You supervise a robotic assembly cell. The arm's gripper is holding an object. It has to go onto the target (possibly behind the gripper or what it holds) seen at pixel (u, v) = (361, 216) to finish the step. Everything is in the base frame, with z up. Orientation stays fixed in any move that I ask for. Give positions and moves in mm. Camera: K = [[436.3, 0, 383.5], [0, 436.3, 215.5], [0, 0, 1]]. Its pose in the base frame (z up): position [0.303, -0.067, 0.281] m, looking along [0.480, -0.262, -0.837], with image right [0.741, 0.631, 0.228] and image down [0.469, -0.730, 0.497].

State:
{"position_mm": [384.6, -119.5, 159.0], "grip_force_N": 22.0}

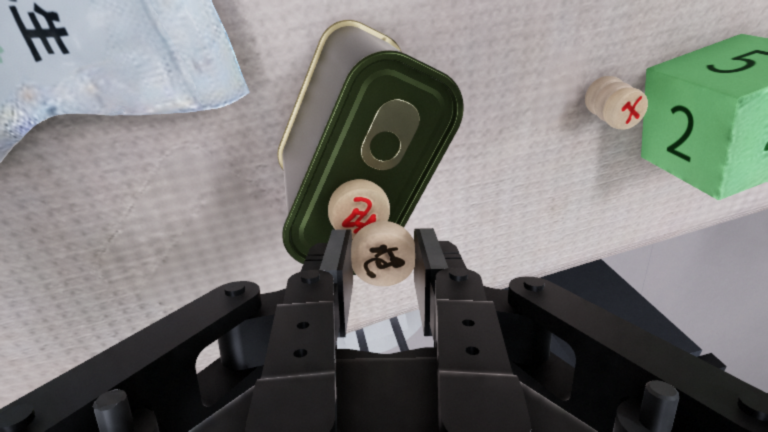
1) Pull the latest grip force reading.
22.0 N
